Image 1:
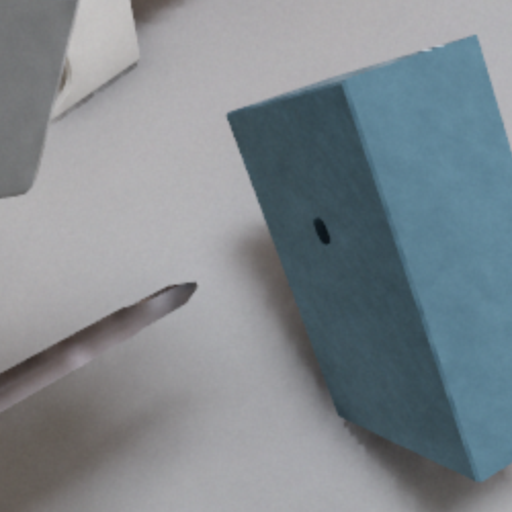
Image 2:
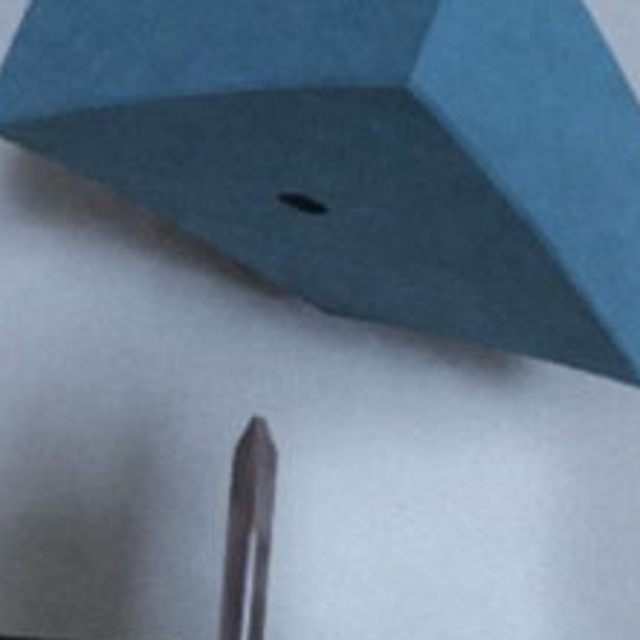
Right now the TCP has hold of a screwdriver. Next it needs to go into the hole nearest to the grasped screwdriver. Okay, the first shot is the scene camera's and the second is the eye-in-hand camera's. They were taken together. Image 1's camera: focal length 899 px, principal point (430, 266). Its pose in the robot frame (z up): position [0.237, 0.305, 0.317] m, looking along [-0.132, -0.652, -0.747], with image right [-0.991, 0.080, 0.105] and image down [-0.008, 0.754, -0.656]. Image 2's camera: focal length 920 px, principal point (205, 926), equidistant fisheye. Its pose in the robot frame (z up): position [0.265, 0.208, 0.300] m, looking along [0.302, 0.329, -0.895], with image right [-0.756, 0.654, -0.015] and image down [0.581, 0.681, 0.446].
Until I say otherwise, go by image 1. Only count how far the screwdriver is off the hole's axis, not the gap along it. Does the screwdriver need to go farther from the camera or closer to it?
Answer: Farther from the camera, by 5.6 mm.

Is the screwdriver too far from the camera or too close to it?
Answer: Too close to the camera, by 5.6 mm.

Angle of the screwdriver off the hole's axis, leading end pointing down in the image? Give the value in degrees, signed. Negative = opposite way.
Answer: -6

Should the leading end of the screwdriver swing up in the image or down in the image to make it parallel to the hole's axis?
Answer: down

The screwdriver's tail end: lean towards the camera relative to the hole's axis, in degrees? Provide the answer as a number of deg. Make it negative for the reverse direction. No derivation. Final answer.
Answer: +15

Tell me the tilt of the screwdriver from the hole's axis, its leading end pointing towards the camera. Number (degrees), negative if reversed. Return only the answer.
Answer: -15
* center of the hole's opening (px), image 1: (321, 231)
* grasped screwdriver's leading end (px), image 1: (196, 284)
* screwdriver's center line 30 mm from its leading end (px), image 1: (37, 372)
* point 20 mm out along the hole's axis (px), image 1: (226, 271)
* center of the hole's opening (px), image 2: (303, 203)
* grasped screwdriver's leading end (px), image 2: (258, 416)
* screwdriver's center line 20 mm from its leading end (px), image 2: (244, 592)
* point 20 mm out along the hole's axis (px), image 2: (248, 353)
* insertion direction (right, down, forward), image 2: [0.31, -0.85, -0.43]
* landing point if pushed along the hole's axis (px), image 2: (336, 201)
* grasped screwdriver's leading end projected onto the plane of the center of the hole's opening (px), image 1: (331, 226)
